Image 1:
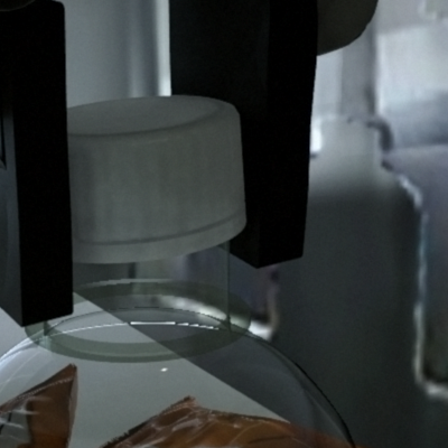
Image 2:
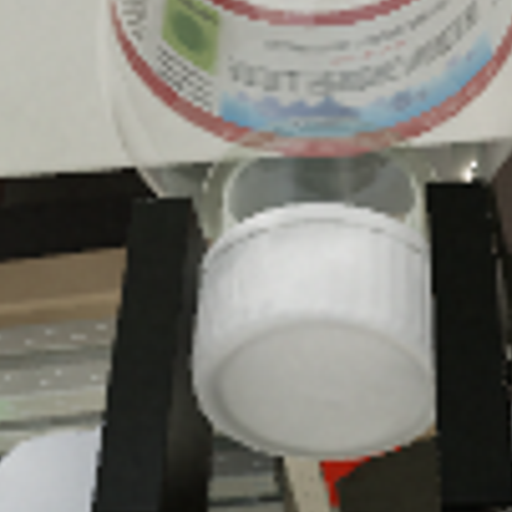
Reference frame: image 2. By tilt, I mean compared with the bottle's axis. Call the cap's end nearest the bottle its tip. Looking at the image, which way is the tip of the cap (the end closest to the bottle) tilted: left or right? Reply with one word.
right
